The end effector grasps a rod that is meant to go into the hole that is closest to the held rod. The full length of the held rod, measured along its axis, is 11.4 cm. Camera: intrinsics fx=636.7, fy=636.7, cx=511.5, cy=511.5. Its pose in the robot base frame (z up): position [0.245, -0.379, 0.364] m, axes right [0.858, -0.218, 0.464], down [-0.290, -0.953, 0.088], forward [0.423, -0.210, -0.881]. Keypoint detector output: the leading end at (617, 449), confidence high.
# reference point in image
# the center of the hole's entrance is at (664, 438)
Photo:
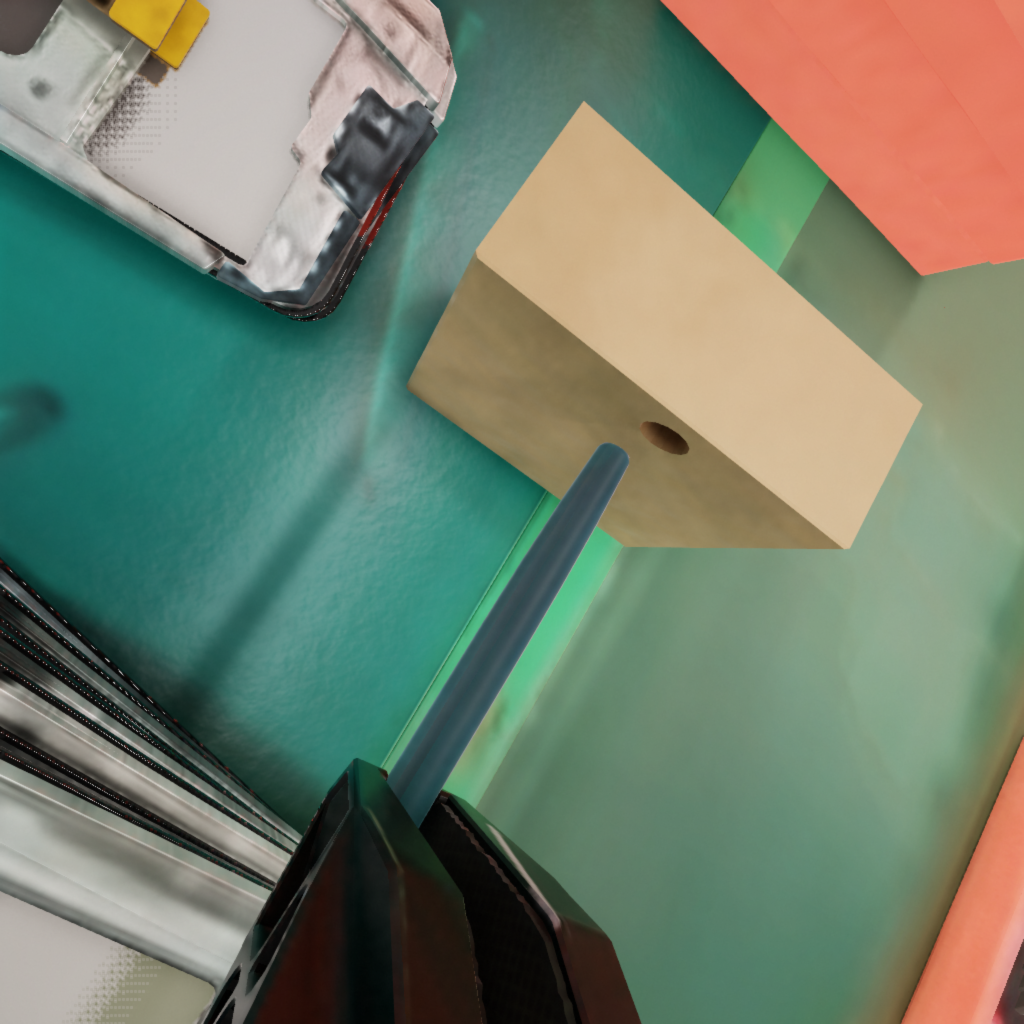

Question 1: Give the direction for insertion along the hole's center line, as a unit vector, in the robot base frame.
[0.78, 0.63, 0.00]
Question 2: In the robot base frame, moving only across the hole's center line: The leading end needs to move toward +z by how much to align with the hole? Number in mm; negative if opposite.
-1.0
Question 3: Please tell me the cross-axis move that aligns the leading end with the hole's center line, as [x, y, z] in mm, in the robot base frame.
[4.2, -5.2, -1.0]
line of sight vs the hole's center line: 66.2°
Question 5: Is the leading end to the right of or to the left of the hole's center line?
left
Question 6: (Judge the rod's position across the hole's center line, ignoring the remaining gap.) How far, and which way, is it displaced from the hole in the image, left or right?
5.1 mm left
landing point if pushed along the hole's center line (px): (640, 410)
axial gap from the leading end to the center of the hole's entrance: 7.0 mm
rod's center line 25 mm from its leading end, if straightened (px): (527, 594)
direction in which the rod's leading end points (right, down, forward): [0.52, -0.83, 0.20]
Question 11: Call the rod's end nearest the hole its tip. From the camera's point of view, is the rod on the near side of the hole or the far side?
The near side.
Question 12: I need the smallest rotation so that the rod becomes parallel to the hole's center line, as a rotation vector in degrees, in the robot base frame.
[0, 0, 0]
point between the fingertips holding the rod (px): (397, 797)
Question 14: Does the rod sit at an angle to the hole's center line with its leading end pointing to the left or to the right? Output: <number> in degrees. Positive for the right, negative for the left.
-0.4
